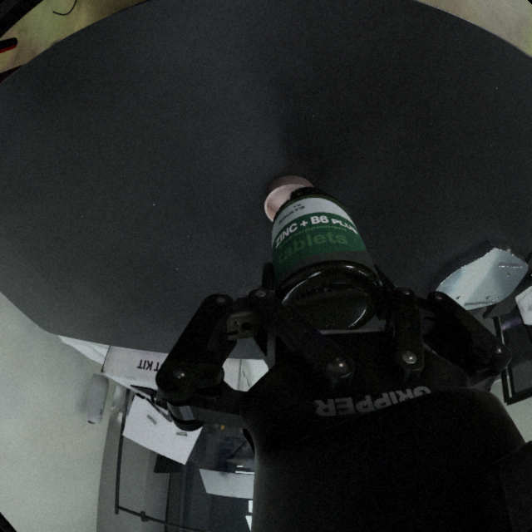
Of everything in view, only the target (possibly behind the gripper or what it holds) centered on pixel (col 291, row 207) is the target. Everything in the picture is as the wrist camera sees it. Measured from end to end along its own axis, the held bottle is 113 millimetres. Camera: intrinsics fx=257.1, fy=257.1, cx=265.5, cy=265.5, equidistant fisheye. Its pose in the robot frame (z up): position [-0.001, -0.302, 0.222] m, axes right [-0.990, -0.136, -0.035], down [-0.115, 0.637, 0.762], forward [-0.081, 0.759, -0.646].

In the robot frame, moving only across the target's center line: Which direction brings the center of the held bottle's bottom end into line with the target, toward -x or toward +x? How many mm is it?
+x, 10.9 mm
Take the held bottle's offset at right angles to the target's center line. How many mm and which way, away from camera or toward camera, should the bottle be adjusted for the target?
10.2 mm away from the camera.
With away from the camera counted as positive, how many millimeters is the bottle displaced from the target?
-10.2 mm
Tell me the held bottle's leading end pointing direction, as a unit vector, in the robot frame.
[0.00, 0.16, -0.99]
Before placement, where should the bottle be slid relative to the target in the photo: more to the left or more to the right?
It should be slid more to the left.
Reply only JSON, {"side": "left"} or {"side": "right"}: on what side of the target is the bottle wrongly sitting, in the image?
{"side": "right"}
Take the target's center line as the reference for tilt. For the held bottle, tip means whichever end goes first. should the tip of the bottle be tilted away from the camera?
no
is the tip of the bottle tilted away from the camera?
yes
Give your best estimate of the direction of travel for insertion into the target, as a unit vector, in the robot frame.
[0.00, 0.00, -1.00]
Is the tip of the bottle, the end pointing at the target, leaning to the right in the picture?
No
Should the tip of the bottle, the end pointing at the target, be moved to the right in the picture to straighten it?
Yes
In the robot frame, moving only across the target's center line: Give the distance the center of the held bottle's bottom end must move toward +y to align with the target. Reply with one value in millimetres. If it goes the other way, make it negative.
14.1
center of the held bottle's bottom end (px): (307,211)
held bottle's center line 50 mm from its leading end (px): (315,243)
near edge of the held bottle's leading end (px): (305,186)
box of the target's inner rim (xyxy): [267, 186, 316, 225]
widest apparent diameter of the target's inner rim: 49 px
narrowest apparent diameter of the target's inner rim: 39 px
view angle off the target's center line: 37°
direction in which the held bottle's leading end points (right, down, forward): [0.02, -0.65, 0.76]
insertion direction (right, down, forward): [0.04, -0.76, 0.65]
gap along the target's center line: 21.4 mm
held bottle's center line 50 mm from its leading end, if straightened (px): (313,252)
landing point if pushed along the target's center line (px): (305,197)
